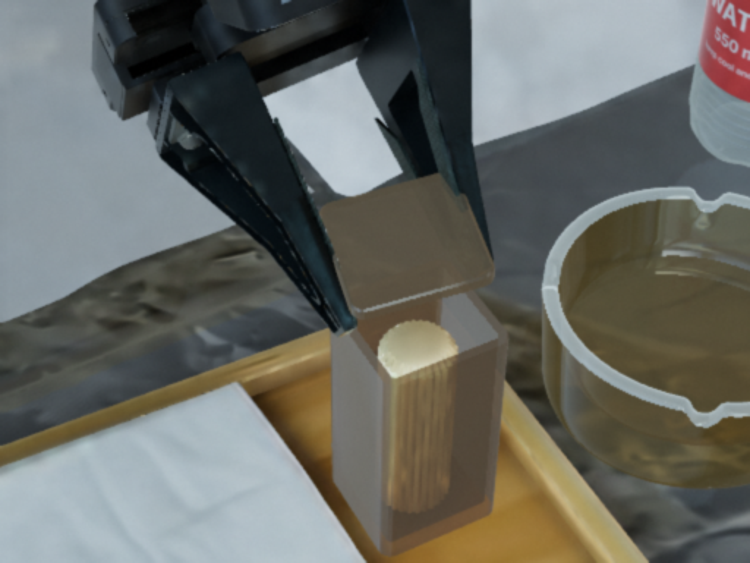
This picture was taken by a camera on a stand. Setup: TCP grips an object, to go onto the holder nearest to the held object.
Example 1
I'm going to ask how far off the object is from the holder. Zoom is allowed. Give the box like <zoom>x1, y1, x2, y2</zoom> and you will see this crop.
<zoom>230, 120, 640, 530</zoom>
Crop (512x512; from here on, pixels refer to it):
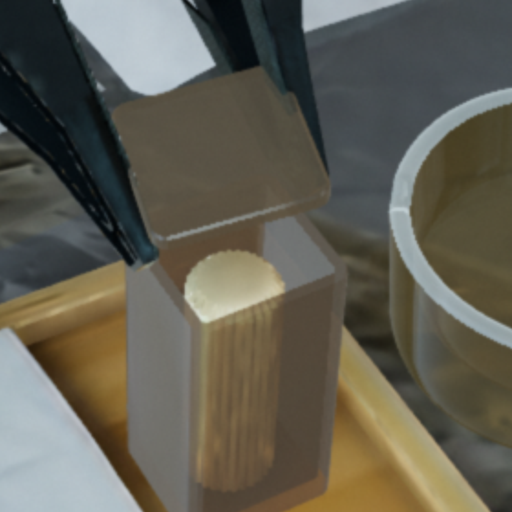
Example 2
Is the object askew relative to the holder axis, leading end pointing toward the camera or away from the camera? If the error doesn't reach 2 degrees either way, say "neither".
away
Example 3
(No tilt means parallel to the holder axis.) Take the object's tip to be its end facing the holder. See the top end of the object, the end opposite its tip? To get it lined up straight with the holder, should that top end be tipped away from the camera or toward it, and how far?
Away from the camera, 9 degrees.
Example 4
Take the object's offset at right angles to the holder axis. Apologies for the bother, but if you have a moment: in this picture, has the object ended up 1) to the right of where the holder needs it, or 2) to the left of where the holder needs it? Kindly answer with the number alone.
2
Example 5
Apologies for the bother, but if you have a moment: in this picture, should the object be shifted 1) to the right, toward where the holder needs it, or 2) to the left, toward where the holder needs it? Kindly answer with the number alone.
1
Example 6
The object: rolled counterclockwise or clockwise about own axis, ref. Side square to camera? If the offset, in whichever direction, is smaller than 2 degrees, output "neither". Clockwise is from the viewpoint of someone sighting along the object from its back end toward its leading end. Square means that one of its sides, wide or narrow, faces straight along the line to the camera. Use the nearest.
counterclockwise
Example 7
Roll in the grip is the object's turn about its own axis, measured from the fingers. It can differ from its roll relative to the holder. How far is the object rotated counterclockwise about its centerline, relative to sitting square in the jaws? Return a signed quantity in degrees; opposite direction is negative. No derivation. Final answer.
-12
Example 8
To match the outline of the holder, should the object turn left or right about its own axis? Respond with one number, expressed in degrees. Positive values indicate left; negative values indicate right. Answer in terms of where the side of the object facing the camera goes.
-12
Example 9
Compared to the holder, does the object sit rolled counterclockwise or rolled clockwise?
clockwise
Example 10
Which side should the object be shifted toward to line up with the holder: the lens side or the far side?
the far side
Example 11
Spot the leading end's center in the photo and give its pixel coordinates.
(219, 159)
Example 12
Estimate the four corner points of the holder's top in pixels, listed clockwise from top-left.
(116, 224), (268, 168), (356, 275), (198, 337)
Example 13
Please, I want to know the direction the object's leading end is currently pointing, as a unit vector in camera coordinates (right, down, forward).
[0.08, 0.60, 0.79]
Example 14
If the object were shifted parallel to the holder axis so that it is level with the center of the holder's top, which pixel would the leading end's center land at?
(216, 254)
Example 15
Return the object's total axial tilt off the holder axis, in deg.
10 degrees
